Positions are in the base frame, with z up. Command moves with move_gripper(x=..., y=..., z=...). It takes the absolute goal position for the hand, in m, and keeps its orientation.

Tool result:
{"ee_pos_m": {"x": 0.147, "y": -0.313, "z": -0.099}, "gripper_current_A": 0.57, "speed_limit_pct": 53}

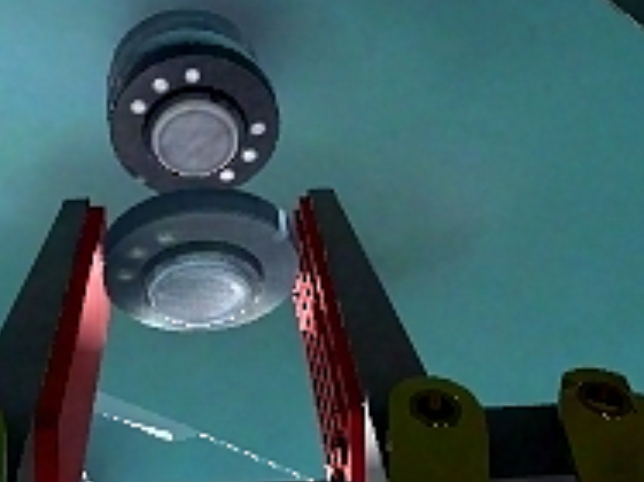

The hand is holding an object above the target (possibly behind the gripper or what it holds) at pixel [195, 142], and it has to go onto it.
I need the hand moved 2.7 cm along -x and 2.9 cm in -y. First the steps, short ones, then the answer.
Now at {"x": 0.147, "y": -0.313, "z": -0.099}
Move by {"x": -0.027, "y": -0.029, "z": 0.000}
x: 0.147 - 0.027 = 0.120
y: -0.313 - 0.029 = -0.342
z: -0.099 + 0.000 = -0.099
So: move_gripper(x=0.120, y=-0.342, z=-0.099)
